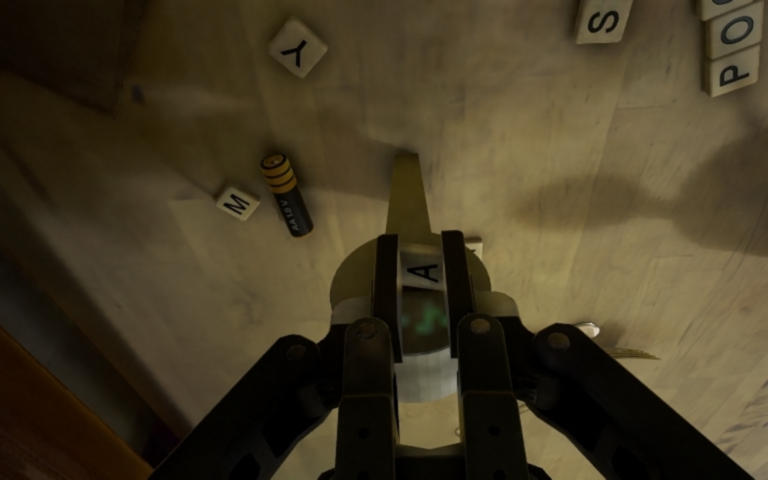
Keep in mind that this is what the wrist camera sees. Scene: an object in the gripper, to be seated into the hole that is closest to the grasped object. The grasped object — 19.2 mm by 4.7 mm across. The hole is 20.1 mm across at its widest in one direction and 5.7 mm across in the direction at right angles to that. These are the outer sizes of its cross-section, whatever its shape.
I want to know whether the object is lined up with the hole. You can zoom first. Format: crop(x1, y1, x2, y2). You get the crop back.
crop(370, 200, 530, 360)
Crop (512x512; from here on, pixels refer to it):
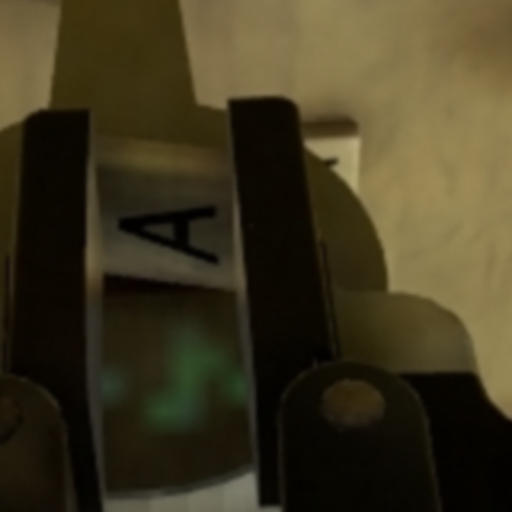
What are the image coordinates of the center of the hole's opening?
[125, 272]
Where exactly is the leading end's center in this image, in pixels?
[171, 270]
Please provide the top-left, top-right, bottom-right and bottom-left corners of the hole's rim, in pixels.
[41, 258], [209, 250], [212, 287], [40, 294]
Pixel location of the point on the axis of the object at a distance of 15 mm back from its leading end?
[166, 183]
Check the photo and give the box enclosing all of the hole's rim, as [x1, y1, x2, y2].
[40, 250, 212, 294]
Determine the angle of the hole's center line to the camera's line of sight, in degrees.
40.3 degrees
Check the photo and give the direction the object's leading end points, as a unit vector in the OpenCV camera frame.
[0.09, 0.69, 0.72]
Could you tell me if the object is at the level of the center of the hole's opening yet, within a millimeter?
no
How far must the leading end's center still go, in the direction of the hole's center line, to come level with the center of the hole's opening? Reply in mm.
3.5 mm
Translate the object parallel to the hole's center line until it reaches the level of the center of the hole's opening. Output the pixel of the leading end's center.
[172, 289]
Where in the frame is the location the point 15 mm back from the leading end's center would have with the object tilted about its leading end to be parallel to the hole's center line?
[166, 180]
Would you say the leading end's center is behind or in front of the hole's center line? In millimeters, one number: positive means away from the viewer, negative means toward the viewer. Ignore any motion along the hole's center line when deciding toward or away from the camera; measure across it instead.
-3.1
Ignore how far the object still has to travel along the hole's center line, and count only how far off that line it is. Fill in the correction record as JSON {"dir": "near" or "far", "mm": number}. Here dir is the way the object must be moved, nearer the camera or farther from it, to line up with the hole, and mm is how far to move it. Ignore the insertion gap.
{"dir": "far", "mm": 3.1}
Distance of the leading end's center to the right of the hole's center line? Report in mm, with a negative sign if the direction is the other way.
5.3
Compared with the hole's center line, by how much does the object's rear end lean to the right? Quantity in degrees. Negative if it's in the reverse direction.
0.2
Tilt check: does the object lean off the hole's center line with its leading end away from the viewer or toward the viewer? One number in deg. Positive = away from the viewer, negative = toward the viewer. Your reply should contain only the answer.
2.0
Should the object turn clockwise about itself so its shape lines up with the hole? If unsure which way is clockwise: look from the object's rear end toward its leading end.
no
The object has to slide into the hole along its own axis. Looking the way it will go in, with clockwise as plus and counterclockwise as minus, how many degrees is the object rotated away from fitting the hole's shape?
+12.7°
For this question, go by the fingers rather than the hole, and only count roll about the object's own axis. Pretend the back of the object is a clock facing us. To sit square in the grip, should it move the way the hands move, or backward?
It should move backward, 12.6°.
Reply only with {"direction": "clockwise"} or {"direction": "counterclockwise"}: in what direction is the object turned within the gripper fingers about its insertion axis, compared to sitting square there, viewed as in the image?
{"direction": "clockwise"}
